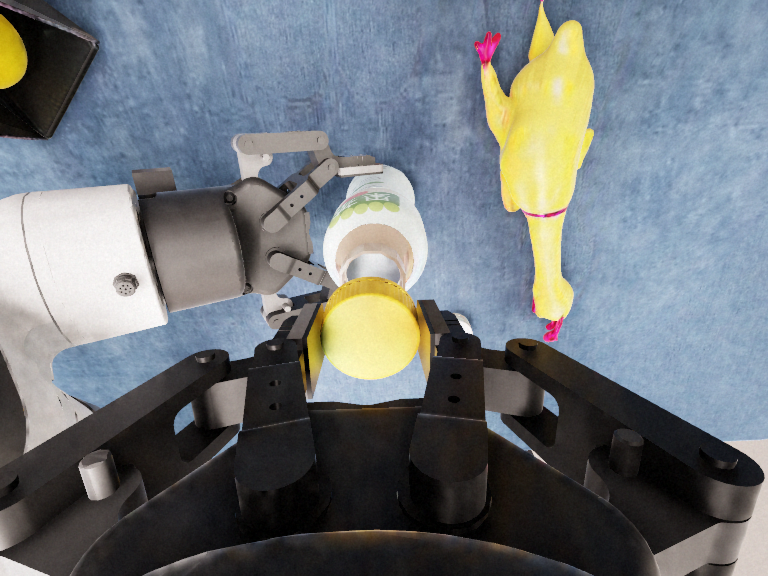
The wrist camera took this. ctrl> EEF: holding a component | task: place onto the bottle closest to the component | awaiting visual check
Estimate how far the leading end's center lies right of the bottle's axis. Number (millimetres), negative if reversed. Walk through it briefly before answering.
Leading end at (370, 318), bottle at (372, 282)
Gap along the axis ≈ 31.7 mm
Pushed straight on, it lands at (372, 288)
Its miss has a component of 0.2 px left
Scale that way ≈ 2.02 px/mm
Offset = 0.2 / 2.02 = 0.1 mm
So: -0.1

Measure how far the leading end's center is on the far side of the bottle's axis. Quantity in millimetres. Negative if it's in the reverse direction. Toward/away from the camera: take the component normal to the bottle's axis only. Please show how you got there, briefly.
Leading end at (370, 318), bottle at (372, 282)
Gap along the axis ≈ 31.7 mm
Pushed straight on, it lands at (372, 288)
Its miss has a component of 5.7 px farther from the camera
Scale that way ≈ 1.84 px/mm
Offset = 5.7 / 1.84 = 3.1 mm
So: 3.1

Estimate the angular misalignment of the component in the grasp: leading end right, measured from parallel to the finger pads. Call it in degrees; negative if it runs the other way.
0

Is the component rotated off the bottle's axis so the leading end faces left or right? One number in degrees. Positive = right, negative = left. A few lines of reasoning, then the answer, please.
Leading end at (370, 318)
10 mm back along its center line: (370, 330)
If it were straight, that would be at (370, 331)
The difference has a component of 0.3 px right
At about 2.51 px/mm, that's 0.3 / 2.51 = 0.1 mm
Its back end leans asin(0.1 / 10) = 1° that way, so its leading end points left
So: -1
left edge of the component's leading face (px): (324, 317)
